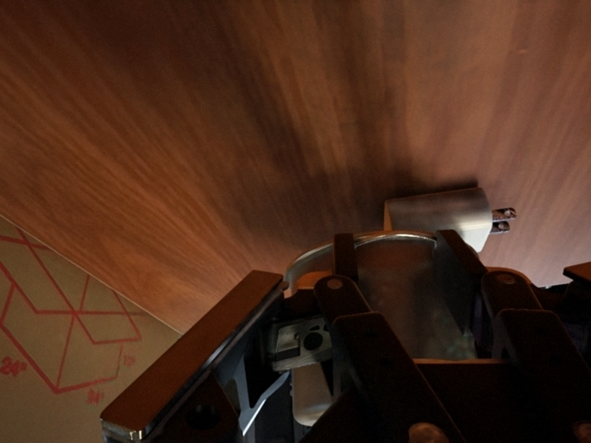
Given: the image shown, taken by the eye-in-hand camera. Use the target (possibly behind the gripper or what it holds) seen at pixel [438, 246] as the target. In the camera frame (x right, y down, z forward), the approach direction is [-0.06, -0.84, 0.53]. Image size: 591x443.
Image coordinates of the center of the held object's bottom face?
[378, 273]

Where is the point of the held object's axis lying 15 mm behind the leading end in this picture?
[381, 301]

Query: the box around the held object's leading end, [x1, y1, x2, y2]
[284, 228, 478, 303]

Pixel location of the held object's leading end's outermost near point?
[361, 231]

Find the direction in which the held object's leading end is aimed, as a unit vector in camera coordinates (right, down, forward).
[-0.02, -0.88, 0.48]

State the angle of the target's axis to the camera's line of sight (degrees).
64°

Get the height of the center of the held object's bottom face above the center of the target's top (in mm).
9 mm

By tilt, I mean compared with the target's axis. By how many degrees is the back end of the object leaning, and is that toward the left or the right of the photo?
4°, toward the left.

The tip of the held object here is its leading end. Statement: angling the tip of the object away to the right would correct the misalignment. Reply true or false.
false

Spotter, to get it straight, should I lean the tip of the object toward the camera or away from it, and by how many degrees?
Away from the camera, 3°

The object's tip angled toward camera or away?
toward
